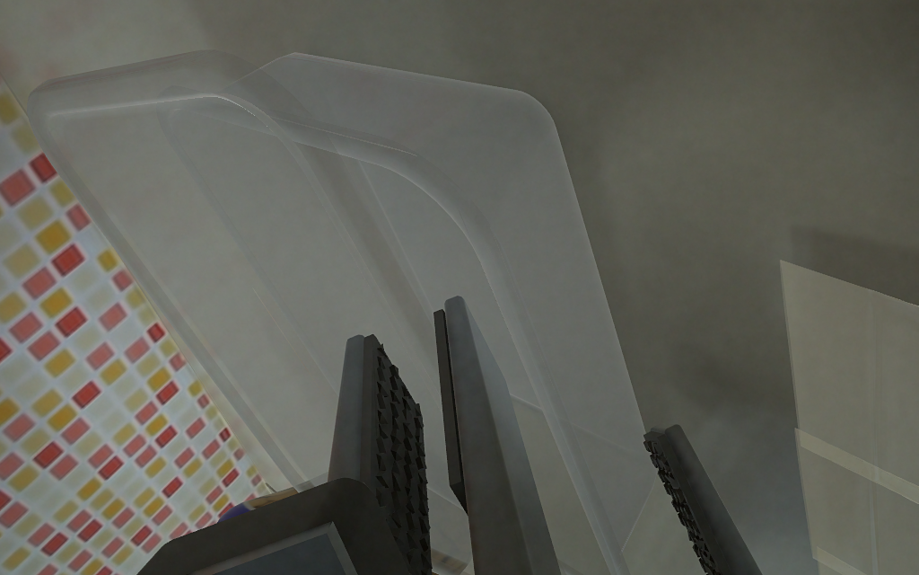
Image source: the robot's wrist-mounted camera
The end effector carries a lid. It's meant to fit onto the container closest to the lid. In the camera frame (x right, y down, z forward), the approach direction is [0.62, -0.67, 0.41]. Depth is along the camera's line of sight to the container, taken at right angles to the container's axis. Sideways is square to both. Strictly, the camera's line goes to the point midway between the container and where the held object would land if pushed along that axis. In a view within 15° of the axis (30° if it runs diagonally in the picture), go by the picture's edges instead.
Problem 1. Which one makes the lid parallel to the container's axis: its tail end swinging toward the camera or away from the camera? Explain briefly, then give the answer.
If it were straight, the lid would be seen about 76° from end-on
It's seen about 69° from end-on
Its tail end leans 76 - 69 = 7° toward the camera, so its leading end points away from the camera
=> away

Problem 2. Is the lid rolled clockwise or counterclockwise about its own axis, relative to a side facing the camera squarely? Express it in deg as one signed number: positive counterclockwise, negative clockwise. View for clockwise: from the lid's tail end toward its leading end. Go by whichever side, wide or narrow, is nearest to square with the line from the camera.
-32

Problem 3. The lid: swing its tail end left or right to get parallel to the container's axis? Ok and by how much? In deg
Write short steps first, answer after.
Leading end at x=308, y=362
10 mm back along its center line: x=282, y=388
If it were straight, that would be at x=281, y=389
The difference has a component of 0.2 px right
At about 3.9 px/mm, that's 0.2 / 3.9 = 0.1 mm
Its tail end leans asin(0.1 / 10) = 1° that way, so its leading end points left
=> 1° left

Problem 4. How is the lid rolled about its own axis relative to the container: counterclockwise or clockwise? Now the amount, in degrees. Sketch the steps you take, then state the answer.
Across its leading end, its midline runs from x=114, y=66 to x=439, y=560
Matched to the container, that would run from x=148, y=65 to x=407, y=544
So it's rolled about 9° counterclockwise
=> 9° counterclockwise

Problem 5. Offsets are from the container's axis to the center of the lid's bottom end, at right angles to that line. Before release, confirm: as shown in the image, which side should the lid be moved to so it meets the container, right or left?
Right
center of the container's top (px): x=402, y=372
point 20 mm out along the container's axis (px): x=353, y=426
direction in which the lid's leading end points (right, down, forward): [0.58, -0.63, 0.52]
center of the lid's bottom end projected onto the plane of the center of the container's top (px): x=349, y=320
